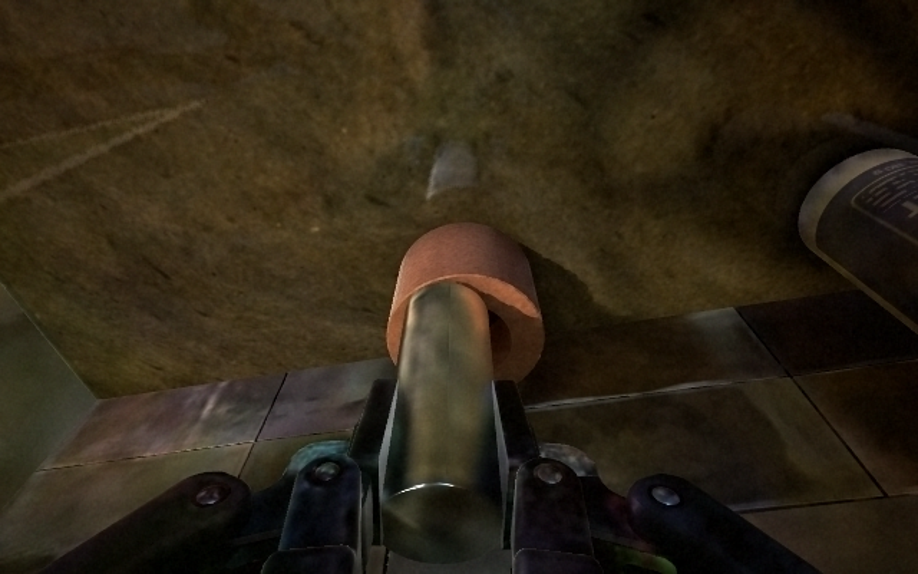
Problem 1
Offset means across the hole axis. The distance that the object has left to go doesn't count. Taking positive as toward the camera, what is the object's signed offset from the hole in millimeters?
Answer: +13.1 mm
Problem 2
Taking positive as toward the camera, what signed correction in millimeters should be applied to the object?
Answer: -13.1 mm
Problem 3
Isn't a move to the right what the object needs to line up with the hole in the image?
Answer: Yes
